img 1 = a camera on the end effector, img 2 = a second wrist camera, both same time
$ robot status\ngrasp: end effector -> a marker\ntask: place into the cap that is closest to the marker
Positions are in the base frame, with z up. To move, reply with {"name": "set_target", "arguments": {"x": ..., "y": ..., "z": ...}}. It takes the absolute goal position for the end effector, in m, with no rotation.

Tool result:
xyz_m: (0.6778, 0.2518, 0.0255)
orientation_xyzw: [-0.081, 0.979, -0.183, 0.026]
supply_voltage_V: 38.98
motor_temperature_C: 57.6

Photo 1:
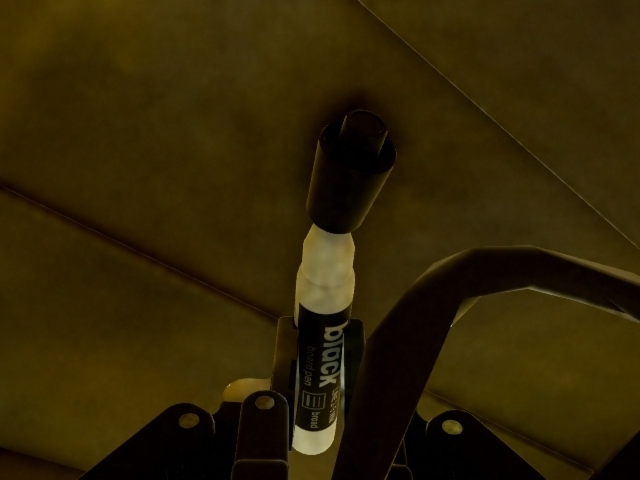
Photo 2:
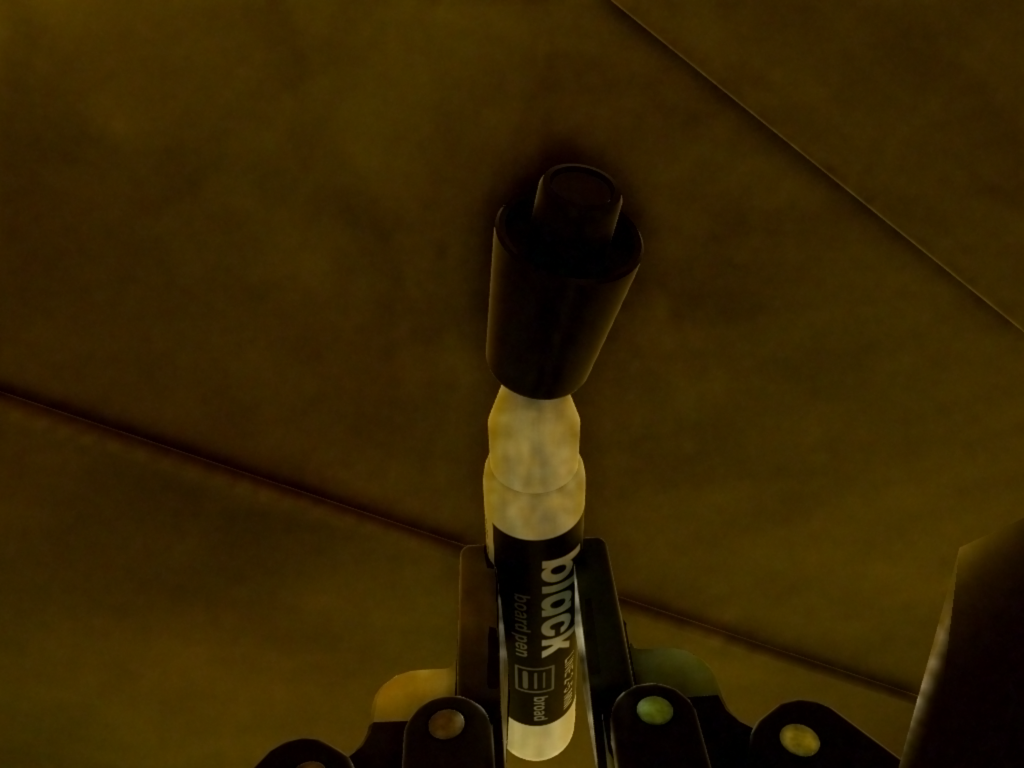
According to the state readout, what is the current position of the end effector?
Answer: (0.6778, 0.2518, 0.0255)
